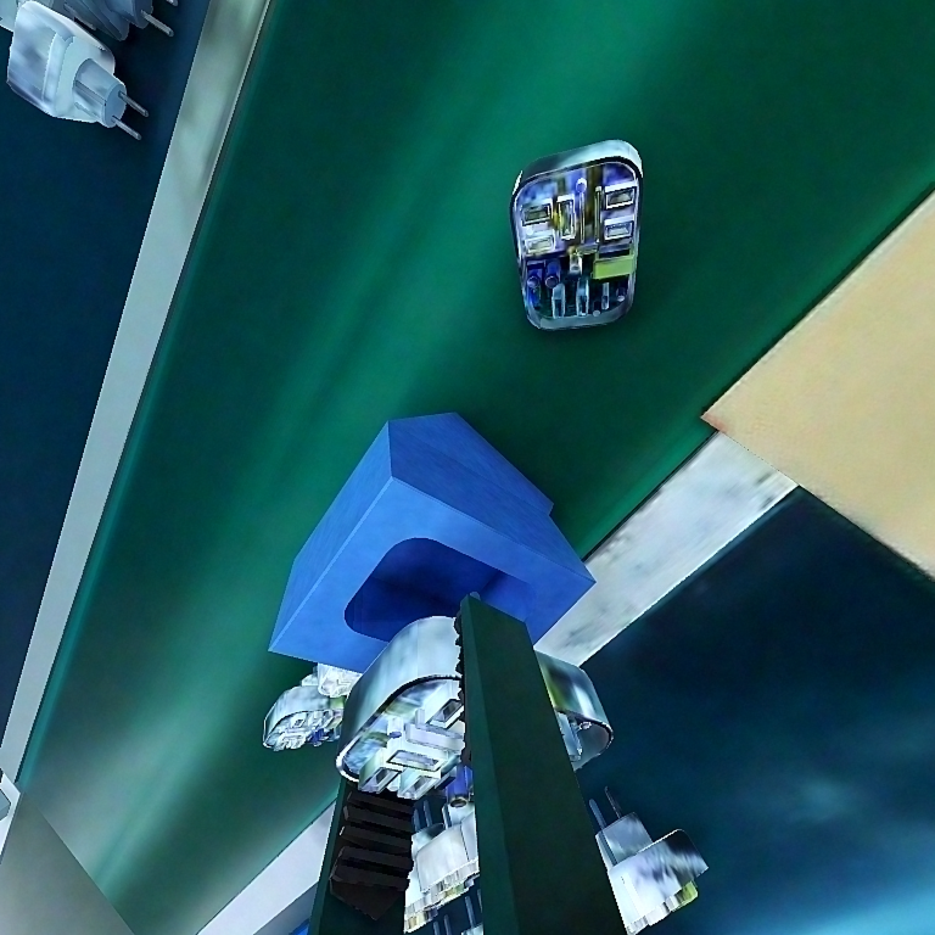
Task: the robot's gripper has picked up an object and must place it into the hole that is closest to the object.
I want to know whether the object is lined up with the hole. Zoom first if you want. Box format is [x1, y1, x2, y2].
[240, 400, 650, 810]
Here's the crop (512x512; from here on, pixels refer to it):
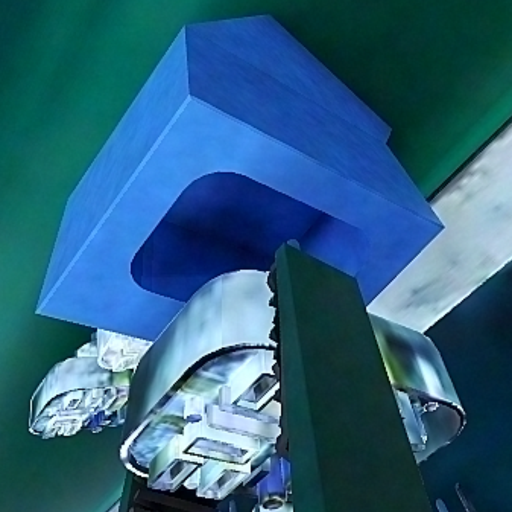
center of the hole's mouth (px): (258, 260)
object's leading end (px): (276, 258)
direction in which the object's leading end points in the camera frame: [-0.12, -0.46, 0.88]
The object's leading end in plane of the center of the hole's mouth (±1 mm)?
yes
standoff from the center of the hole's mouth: 1 mm
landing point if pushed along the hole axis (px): (276, 256)
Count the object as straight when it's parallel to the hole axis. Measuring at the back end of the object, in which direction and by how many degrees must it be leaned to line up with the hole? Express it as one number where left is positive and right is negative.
-5°
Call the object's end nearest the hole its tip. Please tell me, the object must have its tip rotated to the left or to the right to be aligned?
To the left.
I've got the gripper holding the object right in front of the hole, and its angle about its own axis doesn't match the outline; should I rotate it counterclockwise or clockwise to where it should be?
Rotate it 2° clockwise.
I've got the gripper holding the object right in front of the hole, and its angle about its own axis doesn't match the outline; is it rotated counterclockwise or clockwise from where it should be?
It's rotated 2° counterclockwise from where it should be.
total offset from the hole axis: 7 mm
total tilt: 5°
